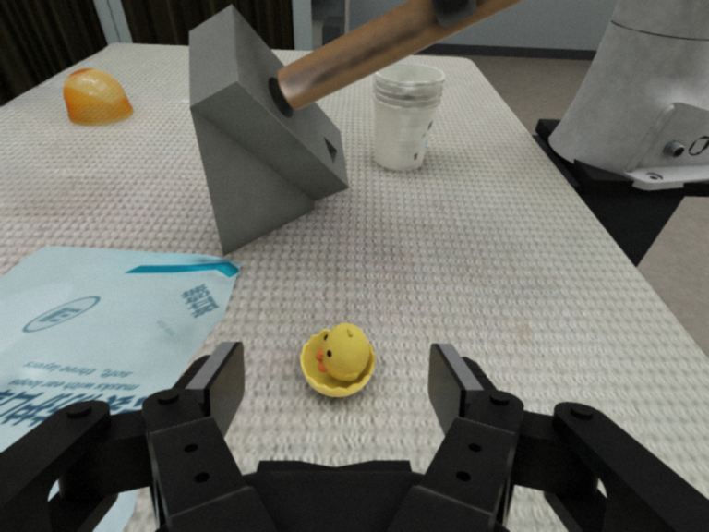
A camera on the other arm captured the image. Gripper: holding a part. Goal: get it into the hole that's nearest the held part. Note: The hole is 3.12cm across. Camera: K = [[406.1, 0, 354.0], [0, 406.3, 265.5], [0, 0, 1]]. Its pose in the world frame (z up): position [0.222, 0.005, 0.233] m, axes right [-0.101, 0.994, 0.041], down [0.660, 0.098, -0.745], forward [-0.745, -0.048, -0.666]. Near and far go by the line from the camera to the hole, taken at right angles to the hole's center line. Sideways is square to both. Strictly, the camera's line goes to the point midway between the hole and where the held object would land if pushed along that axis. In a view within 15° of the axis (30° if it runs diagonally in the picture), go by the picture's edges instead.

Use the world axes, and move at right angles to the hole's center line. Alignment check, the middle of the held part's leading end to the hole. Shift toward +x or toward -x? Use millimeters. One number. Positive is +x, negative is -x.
-12.1
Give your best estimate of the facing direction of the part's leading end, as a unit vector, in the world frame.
[0.00, -0.88, -0.48]
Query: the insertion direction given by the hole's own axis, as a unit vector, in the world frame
[0.00, -0.88, -0.48]
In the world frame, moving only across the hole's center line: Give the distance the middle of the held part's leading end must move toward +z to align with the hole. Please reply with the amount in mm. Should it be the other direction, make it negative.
-4.1
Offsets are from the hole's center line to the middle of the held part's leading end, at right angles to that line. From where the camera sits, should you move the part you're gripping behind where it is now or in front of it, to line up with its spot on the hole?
Behind
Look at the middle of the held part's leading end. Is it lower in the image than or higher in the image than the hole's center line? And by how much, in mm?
higher, 2.3 mm
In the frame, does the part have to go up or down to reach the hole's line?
It has to go down in the frame.
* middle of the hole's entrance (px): [281, 97]
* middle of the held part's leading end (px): [287, 90]
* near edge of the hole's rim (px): [273, 101]
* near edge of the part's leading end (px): [281, 93]
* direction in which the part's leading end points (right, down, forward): [-0.89, 0.27, 0.36]
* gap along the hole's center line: 12.3 mm
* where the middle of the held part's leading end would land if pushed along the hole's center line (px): [273, 97]
